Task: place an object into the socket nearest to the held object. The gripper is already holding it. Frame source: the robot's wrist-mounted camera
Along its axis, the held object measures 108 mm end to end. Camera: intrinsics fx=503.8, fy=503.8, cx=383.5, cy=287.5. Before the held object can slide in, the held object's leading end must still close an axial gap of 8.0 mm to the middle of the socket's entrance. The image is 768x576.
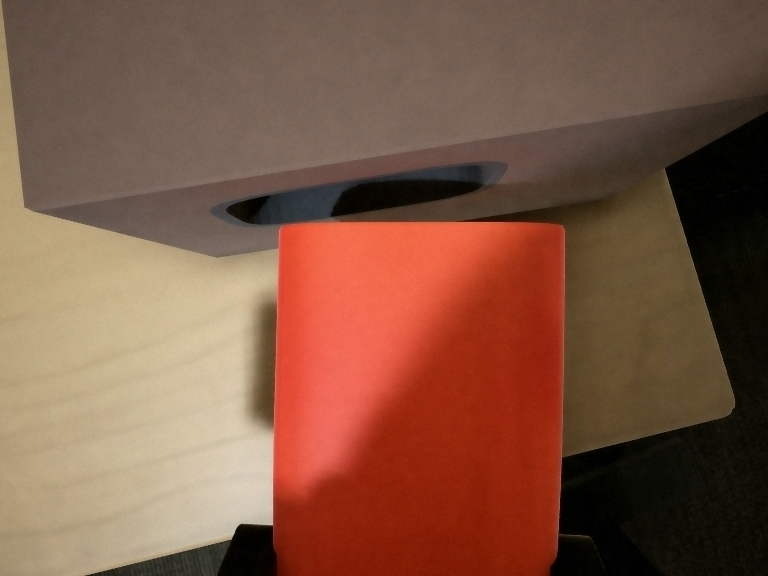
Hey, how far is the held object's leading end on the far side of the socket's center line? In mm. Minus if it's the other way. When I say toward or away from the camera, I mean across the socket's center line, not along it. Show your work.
Leading end at [418, 230], socket at [360, 198]
Gap along the axis ≈ 8.0 mm
Pushed straight in, it lands at [411, 178]
Its miss has a component of 12.6 px nearer to the camera
Scale that way ≈ 1.5 px/mm
Offset = 12.6 / 1.5 = 8.4 mm
So: -8.4

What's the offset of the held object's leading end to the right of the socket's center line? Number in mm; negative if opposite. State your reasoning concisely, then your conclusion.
Leading end at [418, 230], socket at [360, 198]
Gap along the axis ≈ 8.0 mm
Pushed straight in, it lands at [411, 178]
Its miss has a component of 52.7 px to the right
Scale that way ≈ 6.25 px/mm
Offset = 52.7 / 6.25 = 8.4 mm
So: 8.4

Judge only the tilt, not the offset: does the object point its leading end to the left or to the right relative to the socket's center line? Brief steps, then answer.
Leading end at [418, 230]
30 mm back along its center line: [415, 430]
If it were straight, that would be at [448, 429]
The difference has a component of 32.0 px to the left
At about 6.74 px/mm, that's 32.0 / 6.74 = 4.7 mm
Its tail end leans asin(4.7 / 30) = 9° that way, so its leading end points to the right
So: right

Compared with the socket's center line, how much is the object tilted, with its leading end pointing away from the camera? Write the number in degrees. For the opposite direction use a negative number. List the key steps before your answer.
If it were straight, the object would be seen about 81° from end-on
It's seen about 82° from end-on
Its tail end leans 82 - 81 = 1° further from the camera, so its leading end points nearer to the camera
So: -1
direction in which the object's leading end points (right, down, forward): [0.02, -1.00, 0.03]
